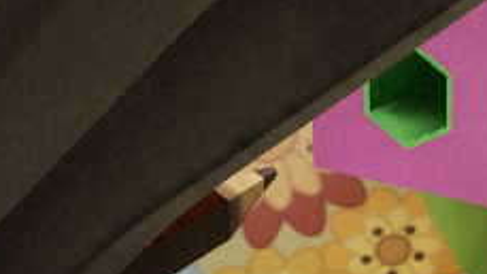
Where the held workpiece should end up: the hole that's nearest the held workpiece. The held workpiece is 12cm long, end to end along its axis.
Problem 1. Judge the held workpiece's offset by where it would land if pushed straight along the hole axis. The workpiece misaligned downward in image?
Yes
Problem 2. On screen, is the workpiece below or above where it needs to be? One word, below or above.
below
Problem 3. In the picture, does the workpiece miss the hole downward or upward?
It misses downward in the picture.
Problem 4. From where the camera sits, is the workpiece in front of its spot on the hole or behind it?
behind
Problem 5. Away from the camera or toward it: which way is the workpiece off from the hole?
away
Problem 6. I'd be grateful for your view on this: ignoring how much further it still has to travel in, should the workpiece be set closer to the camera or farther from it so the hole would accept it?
closer
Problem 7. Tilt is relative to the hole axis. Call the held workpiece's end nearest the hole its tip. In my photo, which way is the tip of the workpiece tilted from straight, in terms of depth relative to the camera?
Away from the camera
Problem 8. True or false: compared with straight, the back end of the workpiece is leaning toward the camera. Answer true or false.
true
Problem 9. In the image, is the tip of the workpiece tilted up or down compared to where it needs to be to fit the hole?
up
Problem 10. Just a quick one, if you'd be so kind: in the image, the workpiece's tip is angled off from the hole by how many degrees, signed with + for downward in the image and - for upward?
-4.3°
